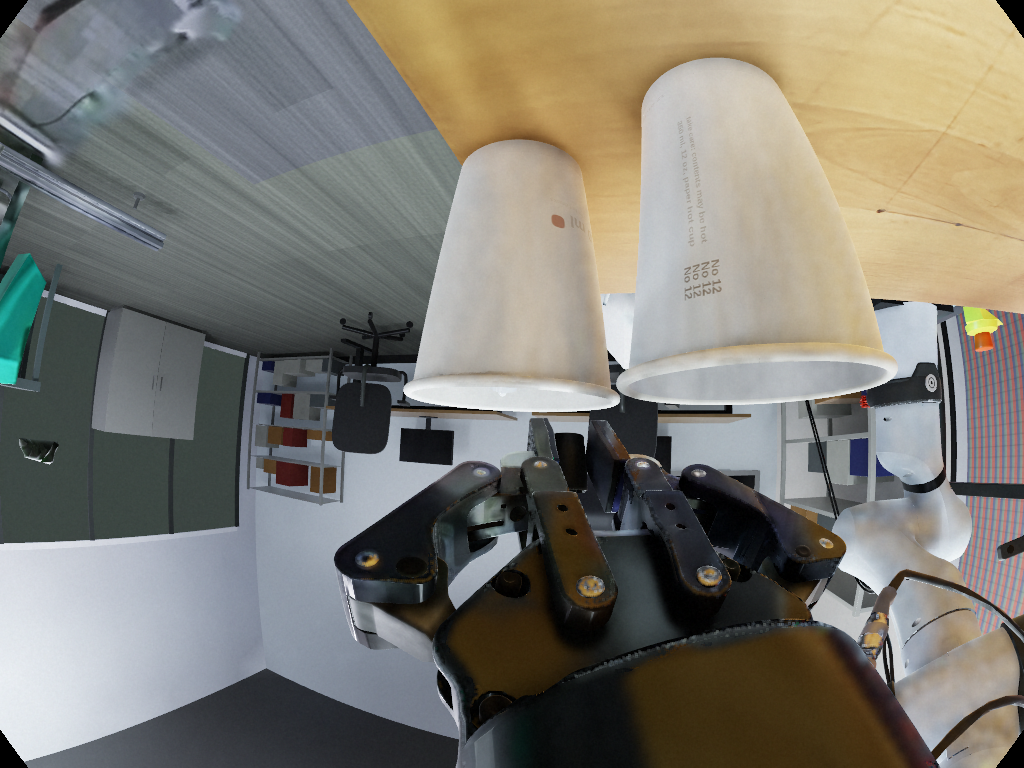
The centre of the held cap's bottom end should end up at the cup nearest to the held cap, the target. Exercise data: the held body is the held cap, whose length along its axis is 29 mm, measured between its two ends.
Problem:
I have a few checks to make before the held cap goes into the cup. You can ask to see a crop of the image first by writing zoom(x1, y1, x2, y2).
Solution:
zoom(270, 90, 850, 670)
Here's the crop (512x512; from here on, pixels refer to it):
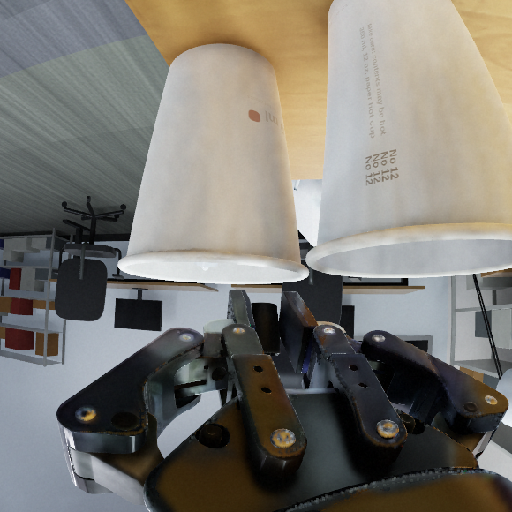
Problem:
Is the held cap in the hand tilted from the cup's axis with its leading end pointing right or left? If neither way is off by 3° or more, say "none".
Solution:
none
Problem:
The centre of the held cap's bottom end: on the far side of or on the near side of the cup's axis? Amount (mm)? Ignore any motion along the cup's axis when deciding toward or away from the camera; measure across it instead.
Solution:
Can't tell exactly from this view: probably between 1.0 mm to the far side and 17.0 mm to the far side. A closer look or another angle would help.
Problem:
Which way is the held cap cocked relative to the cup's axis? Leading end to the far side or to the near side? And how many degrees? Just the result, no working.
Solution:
12° to the far side
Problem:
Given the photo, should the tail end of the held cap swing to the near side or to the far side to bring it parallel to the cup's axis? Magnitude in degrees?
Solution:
12° to the far side
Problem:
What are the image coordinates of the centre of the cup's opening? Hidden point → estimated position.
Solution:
[213, 275]
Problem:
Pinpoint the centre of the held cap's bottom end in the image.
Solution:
[260, 305]
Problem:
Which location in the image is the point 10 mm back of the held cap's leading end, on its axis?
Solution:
[260, 326]
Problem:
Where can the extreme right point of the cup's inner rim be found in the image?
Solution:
[302, 278]
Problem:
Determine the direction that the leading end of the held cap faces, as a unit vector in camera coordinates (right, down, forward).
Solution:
[0.03, -0.94, 0.35]
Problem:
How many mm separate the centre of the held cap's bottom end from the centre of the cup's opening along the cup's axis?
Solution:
13.3 mm
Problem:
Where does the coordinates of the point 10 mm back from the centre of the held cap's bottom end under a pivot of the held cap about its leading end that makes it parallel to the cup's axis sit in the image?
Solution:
[259, 326]
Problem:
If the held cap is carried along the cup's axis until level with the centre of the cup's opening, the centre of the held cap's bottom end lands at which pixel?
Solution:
[261, 278]
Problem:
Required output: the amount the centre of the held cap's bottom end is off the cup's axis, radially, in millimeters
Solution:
23.3
